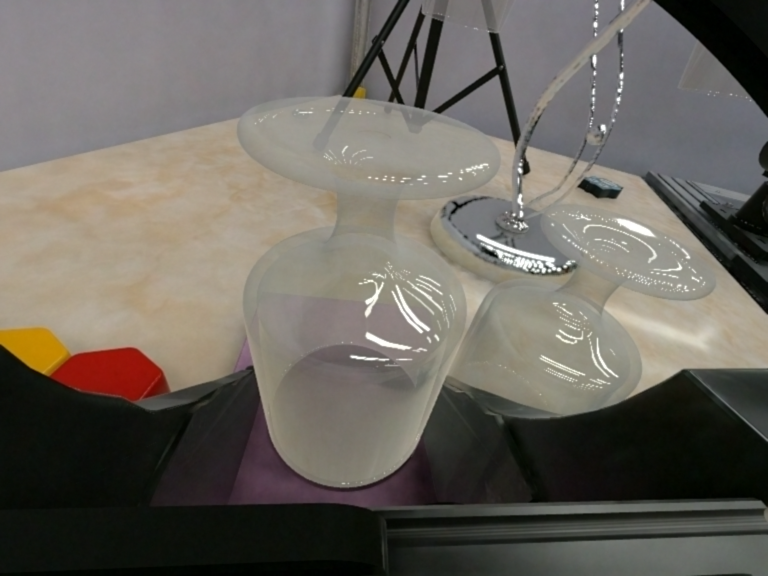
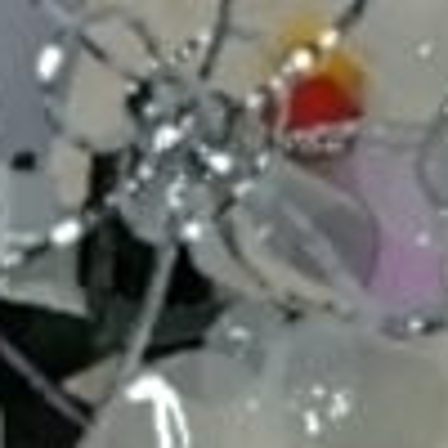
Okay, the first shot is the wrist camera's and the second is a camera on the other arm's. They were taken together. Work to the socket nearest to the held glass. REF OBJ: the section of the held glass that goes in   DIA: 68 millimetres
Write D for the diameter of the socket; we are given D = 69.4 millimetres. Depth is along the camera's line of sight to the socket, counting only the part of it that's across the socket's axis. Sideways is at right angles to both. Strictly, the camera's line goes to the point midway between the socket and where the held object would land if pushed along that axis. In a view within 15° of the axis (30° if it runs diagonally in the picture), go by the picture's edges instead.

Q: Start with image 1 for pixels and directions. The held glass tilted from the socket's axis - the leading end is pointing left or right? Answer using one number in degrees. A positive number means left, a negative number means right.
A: -3
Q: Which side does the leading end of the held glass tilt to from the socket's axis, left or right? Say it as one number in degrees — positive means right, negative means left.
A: 3
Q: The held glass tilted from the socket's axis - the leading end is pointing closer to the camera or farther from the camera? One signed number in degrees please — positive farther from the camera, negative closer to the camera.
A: 1
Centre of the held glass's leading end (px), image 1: (348, 402)
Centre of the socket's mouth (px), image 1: (347, 404)
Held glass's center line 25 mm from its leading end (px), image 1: (351, 368)
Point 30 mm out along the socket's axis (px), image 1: (355, 363)
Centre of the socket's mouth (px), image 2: (329, 260)
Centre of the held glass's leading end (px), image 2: (327, 259)
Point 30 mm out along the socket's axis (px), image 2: (291, 242)
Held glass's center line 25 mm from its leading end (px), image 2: (295, 242)
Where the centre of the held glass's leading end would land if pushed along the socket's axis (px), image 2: (329, 260)
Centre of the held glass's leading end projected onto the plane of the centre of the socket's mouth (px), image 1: (348, 404)
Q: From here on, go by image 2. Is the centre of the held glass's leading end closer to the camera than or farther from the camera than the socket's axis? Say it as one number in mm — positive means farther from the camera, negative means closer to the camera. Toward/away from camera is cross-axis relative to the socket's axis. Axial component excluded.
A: 0
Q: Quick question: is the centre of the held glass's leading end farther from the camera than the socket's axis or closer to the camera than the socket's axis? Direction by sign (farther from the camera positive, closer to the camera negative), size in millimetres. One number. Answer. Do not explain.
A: 0
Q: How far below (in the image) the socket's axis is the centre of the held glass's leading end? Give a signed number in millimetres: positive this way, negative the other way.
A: 0
